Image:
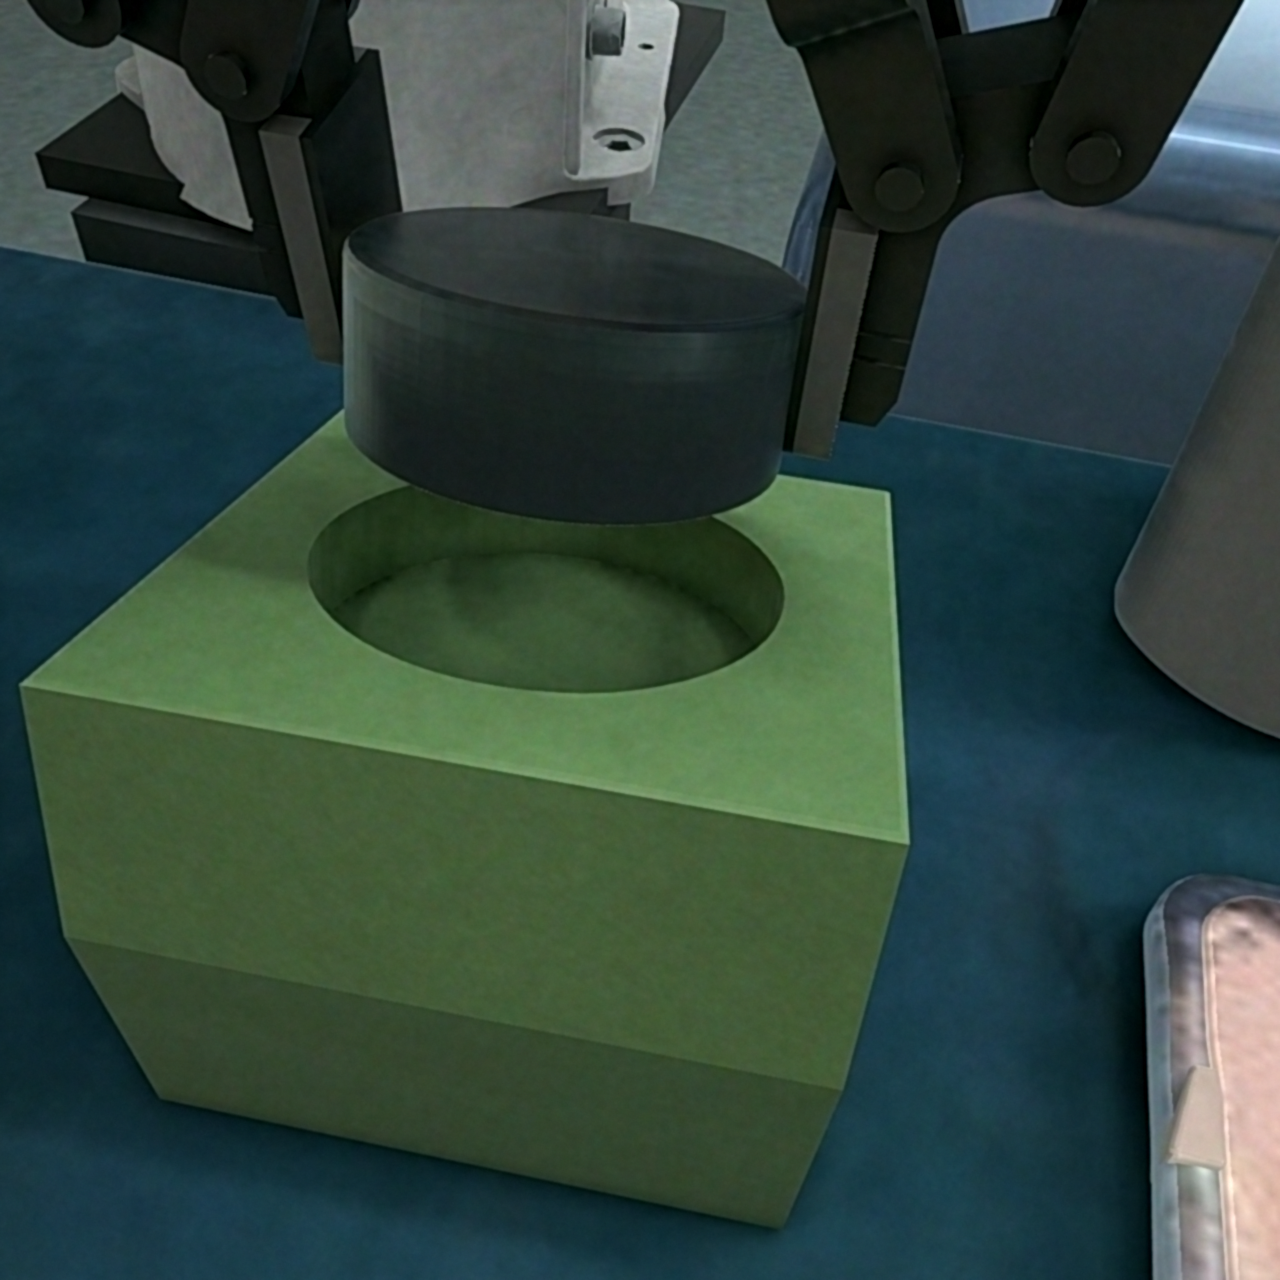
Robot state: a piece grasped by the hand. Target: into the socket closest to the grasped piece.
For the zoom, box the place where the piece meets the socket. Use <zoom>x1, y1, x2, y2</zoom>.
<zoom>150, 80, 920, 850</zoom>
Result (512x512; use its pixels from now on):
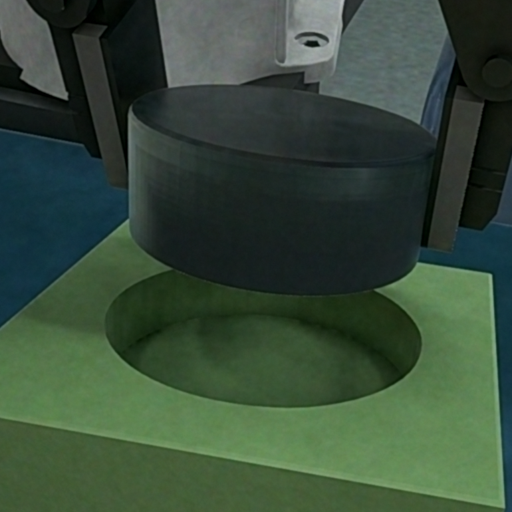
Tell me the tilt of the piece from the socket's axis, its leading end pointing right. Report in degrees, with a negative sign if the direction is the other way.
-1
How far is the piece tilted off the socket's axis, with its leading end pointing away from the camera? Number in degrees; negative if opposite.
0
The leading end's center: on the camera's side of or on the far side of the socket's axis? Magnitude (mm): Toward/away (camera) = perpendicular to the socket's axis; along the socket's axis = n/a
Far side, 8 mm
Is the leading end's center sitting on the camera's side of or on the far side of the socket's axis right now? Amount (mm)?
Far side, 8 mm
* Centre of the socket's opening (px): (266, 322)
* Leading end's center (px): (276, 235)
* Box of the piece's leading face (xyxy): [129, 188, 417, 297]
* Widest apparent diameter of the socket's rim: 317 px
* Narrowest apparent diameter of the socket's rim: 144 px
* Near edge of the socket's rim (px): (259, 407)
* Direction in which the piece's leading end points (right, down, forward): [-0.13, 0.86, 0.49]
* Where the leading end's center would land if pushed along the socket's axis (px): (270, 305)
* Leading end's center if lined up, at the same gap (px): (271, 249)
